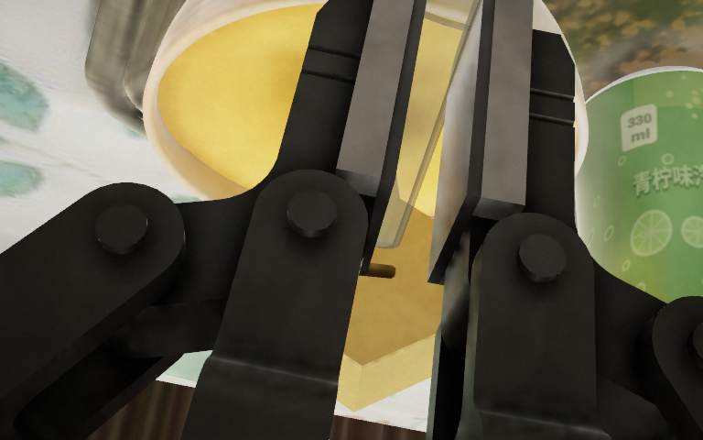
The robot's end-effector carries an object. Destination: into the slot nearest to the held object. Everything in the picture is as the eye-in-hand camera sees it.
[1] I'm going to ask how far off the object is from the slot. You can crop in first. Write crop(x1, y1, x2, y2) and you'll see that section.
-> crop(310, 210, 420, 320)
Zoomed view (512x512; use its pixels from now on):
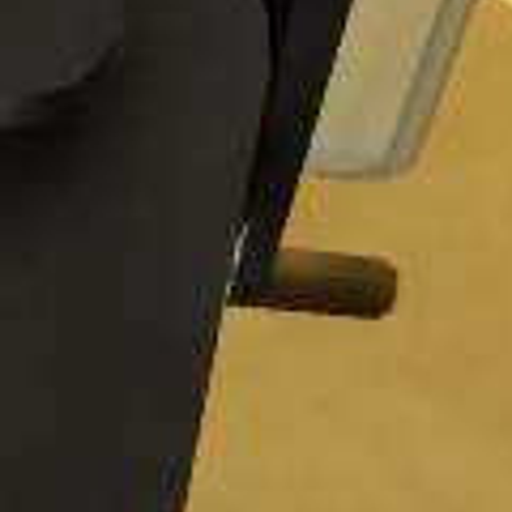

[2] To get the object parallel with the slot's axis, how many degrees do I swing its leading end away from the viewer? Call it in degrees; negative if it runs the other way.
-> -1.2

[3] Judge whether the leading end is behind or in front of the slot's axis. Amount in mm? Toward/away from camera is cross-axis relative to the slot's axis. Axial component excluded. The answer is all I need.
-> 2 mm in front

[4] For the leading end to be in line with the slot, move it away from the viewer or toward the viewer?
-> away

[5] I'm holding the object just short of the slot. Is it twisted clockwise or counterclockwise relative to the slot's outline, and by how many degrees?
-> Clockwise, 12.5 degrees.

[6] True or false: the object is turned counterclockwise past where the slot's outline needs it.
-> False

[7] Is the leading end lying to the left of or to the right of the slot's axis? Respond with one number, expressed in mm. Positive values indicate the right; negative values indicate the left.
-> 0

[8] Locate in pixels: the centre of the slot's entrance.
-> (276, 277)

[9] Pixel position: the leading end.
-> (291, 161)

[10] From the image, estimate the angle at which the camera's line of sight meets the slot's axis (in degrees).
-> 26.2

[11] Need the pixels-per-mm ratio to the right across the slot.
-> 20.0

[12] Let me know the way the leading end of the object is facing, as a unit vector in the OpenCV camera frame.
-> [-0.12, 0.46, 0.88]

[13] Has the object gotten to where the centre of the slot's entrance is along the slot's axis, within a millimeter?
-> no

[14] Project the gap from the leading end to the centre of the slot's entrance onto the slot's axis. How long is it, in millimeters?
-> 16 mm

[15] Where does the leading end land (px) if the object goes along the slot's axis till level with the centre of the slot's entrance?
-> (269, 306)

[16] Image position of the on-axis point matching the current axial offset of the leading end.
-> (299, 131)
